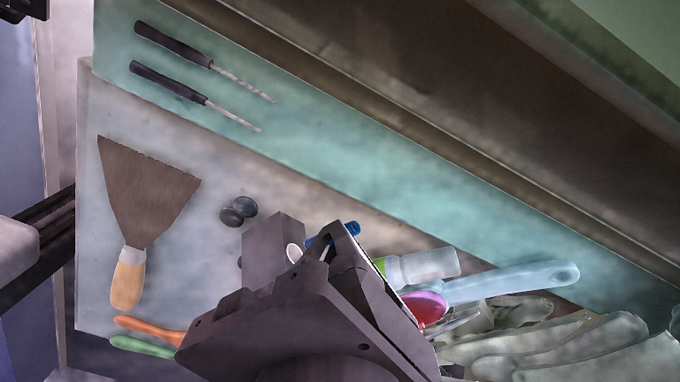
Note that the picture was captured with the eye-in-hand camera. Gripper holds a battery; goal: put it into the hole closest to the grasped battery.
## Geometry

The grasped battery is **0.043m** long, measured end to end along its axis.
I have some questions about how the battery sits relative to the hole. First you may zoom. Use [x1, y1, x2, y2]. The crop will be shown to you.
[240, 210, 340, 310]
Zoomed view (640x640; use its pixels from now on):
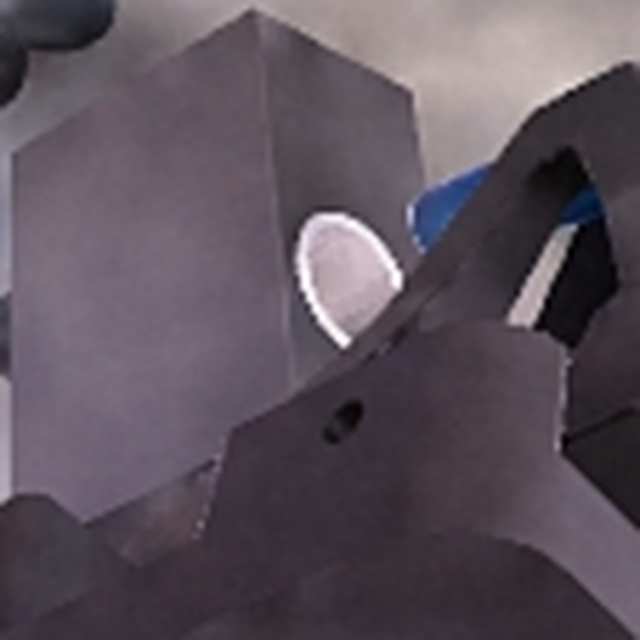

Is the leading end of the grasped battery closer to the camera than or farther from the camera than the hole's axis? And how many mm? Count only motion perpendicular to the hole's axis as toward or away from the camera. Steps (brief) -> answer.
Leading end at (437, 229), hole at (354, 284)
Gap along the axis ≈ 14.1 mm
Pushed straight in, it lands at (344, 278)
Its miss has a component of 6.5 px closer to the camera
Scale that way ≈ 4.77 px/mm
Offset = 6.5 / 4.77 = 1.4 mm
=> 1.4 mm closer

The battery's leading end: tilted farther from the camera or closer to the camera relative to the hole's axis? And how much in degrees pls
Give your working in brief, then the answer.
Leading end at (437, 229)
10 mm back along its center line: (504, 203)
If it were straight, that would be at (506, 193)
The difference has a component of 5.7 px closer to the camera
At about 4.14 px/mm, that's 5.7 / 4.14 = 1.4 mm
Its back end leans asin(1.4 / 10) = 8° that way, so its leading end points farther from the camera
=> 8 deg farther

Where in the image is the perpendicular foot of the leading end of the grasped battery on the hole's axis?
(447, 235)

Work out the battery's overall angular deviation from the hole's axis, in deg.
10
